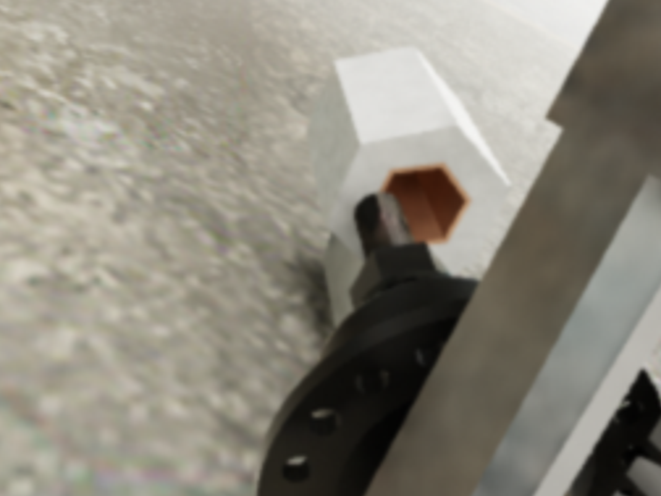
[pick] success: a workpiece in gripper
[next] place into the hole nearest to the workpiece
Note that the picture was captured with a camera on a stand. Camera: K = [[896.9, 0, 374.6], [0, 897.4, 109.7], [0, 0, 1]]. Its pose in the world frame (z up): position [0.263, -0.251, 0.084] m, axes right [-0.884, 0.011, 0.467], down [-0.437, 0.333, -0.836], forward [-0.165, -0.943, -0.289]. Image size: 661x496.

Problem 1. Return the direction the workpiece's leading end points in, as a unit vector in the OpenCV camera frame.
[-0.17, -0.40, 0.90]

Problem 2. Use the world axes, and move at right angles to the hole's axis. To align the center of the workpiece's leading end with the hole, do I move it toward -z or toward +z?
+z

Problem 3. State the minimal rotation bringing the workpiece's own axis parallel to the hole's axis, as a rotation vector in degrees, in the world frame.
[0, 0, -1]

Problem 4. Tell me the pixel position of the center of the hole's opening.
(419, 206)

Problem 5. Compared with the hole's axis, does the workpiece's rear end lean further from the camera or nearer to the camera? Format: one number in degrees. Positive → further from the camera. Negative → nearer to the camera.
0.6

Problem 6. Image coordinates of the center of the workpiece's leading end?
(376, 210)

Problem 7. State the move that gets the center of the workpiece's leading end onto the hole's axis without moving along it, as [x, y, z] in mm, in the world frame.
[-6.6, -1.1, 2.6]

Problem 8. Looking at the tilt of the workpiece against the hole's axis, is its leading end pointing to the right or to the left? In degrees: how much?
Left, 0.5°

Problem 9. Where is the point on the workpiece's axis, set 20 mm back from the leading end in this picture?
(401, 284)

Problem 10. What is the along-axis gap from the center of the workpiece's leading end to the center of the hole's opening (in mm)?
1.5 mm

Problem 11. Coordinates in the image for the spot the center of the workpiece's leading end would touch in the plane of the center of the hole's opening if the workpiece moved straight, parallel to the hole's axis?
(375, 205)

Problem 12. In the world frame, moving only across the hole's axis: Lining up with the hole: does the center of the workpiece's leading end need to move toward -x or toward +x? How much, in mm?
-x, 6.6 mm

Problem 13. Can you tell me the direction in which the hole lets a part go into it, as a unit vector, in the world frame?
[0.16, -0.99, 0.00]

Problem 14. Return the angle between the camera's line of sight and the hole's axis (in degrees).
32.1°

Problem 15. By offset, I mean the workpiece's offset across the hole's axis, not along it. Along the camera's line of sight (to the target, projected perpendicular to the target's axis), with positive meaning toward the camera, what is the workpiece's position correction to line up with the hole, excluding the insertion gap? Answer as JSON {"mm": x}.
{"mm": -2.9}

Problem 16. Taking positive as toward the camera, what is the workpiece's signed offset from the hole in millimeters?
+2.9 mm
